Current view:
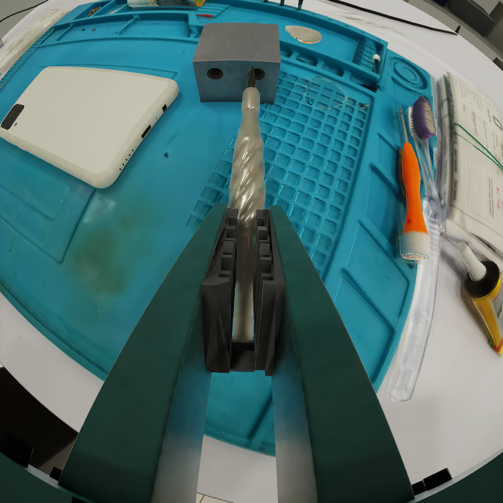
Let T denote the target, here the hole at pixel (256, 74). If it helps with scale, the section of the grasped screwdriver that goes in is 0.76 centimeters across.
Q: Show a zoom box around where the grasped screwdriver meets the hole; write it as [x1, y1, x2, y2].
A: [200, 10, 300, 110]
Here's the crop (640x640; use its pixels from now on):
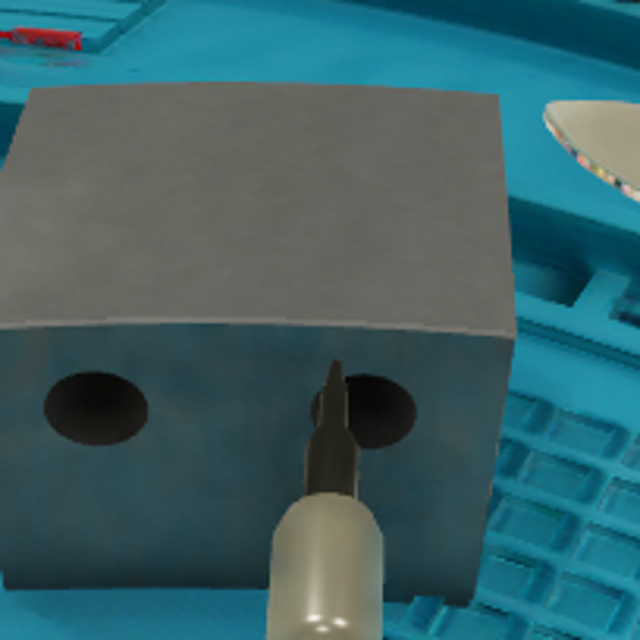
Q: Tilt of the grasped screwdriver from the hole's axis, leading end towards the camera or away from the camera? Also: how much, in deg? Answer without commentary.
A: 3° towards
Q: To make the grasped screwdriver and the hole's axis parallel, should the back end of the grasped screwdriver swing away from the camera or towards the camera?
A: towards
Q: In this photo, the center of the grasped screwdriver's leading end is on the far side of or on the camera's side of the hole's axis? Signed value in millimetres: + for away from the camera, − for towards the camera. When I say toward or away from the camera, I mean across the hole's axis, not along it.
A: -7.7
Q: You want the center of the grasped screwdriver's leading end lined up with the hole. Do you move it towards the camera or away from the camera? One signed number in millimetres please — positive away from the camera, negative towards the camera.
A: 7.7
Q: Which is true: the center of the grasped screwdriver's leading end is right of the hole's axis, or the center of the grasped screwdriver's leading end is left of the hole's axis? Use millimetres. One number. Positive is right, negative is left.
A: -2.3
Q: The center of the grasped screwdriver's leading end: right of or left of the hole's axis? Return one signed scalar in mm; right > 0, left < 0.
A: -2.3
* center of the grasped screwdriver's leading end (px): (336,363)
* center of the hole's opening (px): (363,412)
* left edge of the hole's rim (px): (310,410)
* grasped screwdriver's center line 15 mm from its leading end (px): (330,493)
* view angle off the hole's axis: 40°
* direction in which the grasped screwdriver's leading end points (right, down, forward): [0.03, -0.99, 0.11]
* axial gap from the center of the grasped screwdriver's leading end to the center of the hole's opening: 3.0 mm
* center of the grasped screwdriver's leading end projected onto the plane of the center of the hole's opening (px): (337,341)
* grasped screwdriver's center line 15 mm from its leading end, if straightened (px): (329,485)
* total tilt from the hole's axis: 3°
